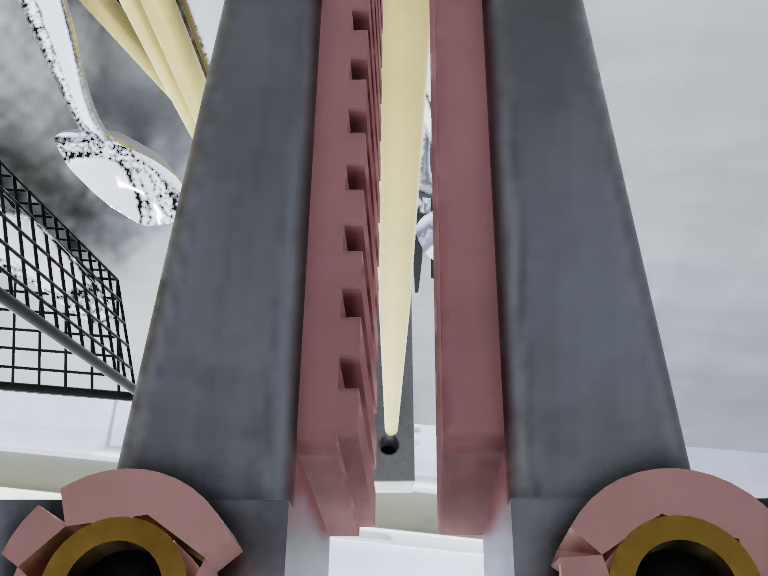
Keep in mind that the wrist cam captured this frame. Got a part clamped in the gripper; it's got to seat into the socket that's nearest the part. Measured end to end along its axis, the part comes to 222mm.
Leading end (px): [391, 429]
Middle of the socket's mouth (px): [389, 444]
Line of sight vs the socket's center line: 9.1°
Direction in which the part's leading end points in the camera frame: [0.00, 0.37, 0.93]

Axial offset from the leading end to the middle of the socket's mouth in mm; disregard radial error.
Can't tell exactly when looking along the axis: probably 0 to 23 mm. A look from the side would settle it.
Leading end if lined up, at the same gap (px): [389, 437]
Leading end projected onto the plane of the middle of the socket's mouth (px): [390, 437]

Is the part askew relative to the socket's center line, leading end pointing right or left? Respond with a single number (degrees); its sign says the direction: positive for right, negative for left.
0.5

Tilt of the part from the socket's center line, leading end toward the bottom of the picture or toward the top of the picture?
Down

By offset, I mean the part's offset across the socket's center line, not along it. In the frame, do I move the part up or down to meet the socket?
down
